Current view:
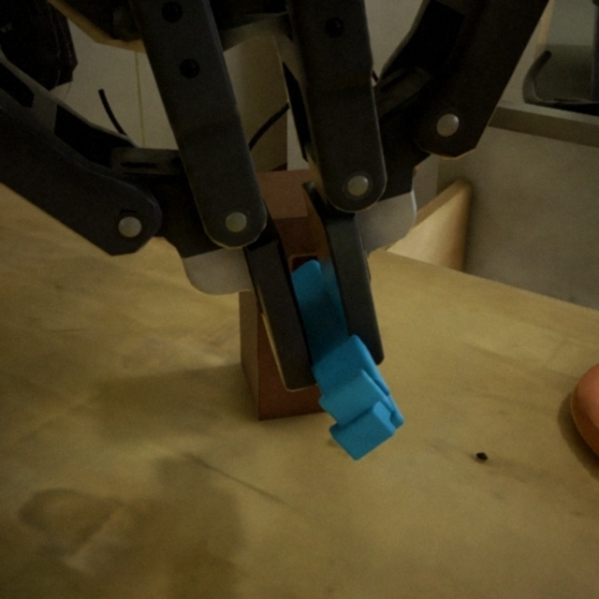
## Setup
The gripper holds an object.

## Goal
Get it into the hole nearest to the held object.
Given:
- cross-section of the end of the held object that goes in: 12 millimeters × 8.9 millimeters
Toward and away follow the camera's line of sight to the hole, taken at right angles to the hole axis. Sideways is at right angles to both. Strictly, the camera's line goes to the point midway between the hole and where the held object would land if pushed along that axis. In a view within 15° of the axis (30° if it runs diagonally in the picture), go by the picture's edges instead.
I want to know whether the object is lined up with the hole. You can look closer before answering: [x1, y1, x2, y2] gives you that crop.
[210, 170, 390, 350]
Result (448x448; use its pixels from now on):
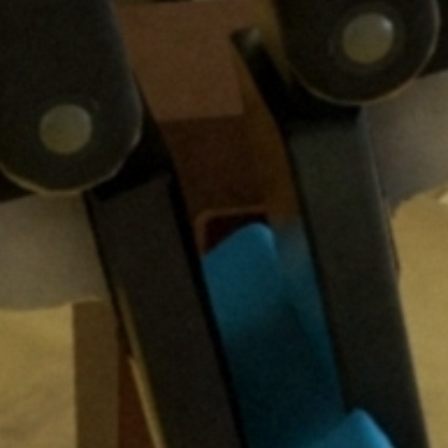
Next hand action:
Turn the object 36.2 degrees clockwise, as seen from its rear end. Shift the object 3.9 mm to the right and 3.6 mm away from the viewer. Then push it straight in.
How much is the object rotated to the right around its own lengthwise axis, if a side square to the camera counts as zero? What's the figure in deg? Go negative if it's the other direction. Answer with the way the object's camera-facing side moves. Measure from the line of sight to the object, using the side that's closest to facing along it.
-13.1
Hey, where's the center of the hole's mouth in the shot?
[264, 252]
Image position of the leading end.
[234, 278]
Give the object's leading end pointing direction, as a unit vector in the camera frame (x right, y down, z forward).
[-0.22, -0.49, 0.85]
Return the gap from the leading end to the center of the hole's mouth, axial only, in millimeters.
7.3 mm
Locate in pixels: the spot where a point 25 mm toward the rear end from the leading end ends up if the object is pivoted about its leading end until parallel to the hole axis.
[300, 410]
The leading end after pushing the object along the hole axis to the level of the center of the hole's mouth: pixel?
[217, 244]
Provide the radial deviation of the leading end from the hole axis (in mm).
5.3 mm
